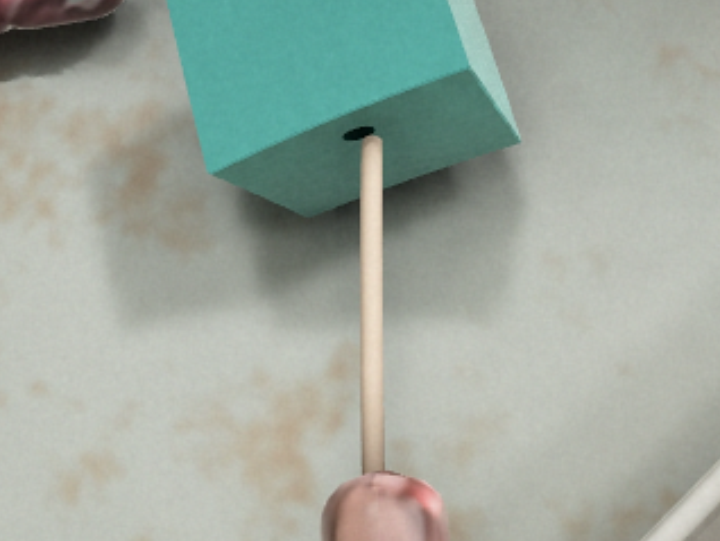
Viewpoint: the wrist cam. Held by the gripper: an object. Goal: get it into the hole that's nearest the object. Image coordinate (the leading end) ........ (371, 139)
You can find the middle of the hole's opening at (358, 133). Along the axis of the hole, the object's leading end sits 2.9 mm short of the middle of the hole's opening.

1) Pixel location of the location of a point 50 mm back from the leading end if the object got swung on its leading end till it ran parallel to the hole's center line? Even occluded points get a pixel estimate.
(434, 362)

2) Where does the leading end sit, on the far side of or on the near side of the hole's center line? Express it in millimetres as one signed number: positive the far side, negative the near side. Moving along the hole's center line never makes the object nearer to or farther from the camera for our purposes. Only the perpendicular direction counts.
-1.7

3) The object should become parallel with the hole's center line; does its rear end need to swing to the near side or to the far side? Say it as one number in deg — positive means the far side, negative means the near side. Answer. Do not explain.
12

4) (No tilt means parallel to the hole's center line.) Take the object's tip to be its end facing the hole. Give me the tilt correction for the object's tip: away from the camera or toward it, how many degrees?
Toward the camera, 12°

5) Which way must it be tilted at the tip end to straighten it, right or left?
left

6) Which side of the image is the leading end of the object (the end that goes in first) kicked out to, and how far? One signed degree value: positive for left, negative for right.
-12°

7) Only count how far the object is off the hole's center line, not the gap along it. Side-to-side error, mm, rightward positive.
2.2 mm

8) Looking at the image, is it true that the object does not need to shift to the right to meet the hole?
Yes
